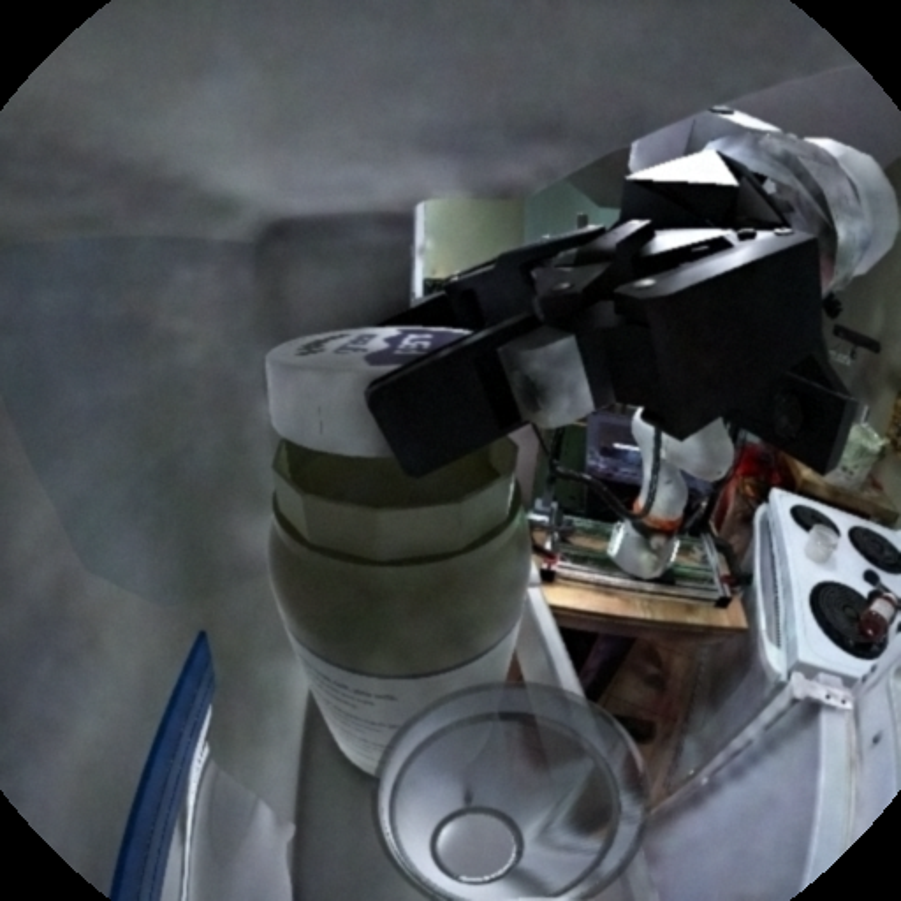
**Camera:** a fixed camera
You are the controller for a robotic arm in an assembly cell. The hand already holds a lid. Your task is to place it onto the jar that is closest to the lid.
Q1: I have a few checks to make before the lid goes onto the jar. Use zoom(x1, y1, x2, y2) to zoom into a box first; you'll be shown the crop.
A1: zoom(170, 190, 670, 690)
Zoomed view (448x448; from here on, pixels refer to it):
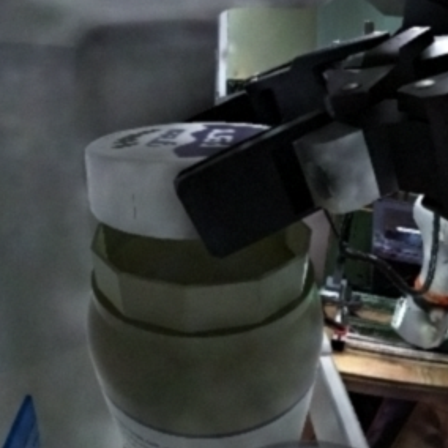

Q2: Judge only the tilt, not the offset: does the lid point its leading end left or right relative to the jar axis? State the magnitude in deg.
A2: 0°

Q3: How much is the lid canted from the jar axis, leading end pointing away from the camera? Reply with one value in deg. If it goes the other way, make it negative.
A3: 0

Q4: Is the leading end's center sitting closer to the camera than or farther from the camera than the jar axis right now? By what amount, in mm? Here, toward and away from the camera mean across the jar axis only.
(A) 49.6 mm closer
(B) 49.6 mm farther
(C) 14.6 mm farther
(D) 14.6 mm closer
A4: C

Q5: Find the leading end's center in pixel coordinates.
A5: (202, 191)

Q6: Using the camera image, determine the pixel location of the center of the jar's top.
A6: (200, 225)

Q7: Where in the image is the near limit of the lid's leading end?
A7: (204, 240)

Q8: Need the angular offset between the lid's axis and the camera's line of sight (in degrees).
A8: 72°

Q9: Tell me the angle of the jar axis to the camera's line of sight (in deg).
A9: 66°

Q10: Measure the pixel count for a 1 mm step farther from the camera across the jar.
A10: 1.3

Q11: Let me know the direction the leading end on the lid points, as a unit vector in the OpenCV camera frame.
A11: [-0.03, 0.90, 0.42]

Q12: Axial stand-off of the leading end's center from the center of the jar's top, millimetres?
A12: 6.4 mm

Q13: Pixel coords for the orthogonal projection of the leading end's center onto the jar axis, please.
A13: (200, 206)

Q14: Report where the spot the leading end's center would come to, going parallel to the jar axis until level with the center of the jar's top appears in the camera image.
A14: (202, 208)
